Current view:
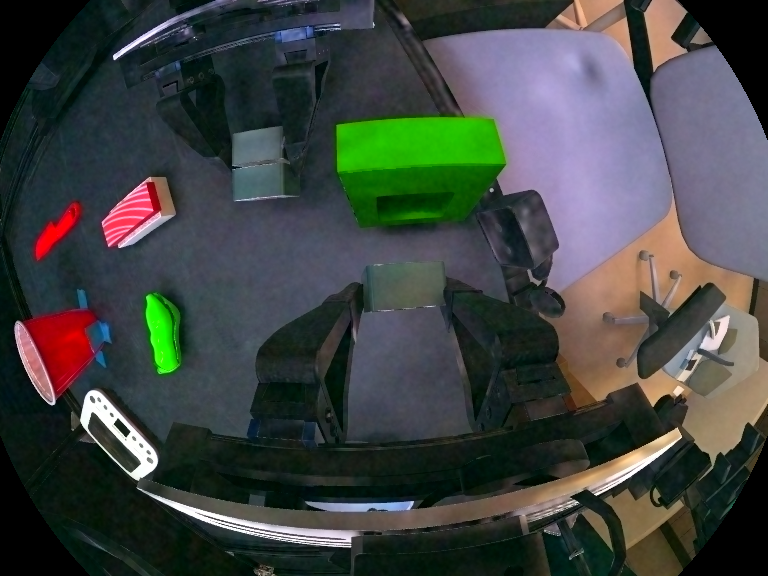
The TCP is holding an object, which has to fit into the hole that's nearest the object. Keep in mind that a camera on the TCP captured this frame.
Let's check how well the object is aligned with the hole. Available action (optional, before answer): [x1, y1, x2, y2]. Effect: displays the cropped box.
[300, 150, 480, 330]
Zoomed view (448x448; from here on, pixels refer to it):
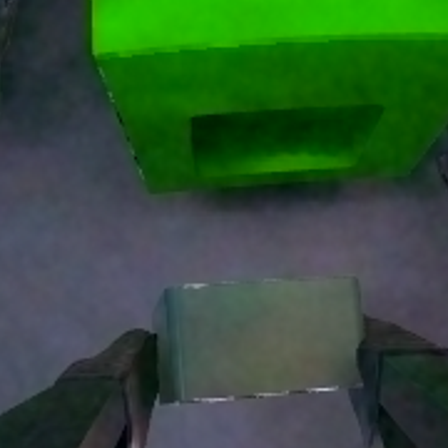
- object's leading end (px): [246, 295]
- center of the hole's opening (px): [281, 143]
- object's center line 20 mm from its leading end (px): [255, 391]
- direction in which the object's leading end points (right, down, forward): [-0.09, -0.99, 0.08]
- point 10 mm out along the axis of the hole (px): [286, 188]
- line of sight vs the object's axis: 82 degrees
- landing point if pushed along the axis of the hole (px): [233, 152]
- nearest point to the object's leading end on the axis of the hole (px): [296, 288]
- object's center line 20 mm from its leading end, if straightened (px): [254, 391]
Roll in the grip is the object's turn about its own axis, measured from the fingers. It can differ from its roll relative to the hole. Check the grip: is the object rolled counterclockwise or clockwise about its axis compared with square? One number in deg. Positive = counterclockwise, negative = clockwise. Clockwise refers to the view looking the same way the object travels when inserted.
-10
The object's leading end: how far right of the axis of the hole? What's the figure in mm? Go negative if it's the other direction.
-10.5
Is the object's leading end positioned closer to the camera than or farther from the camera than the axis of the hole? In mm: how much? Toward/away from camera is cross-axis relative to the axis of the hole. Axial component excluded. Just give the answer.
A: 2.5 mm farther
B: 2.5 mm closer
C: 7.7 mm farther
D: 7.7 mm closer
A
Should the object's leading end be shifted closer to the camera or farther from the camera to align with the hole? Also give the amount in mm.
closer, 2.5 mm
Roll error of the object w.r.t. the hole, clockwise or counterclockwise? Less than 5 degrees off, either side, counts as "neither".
clockwise
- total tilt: 1 degree
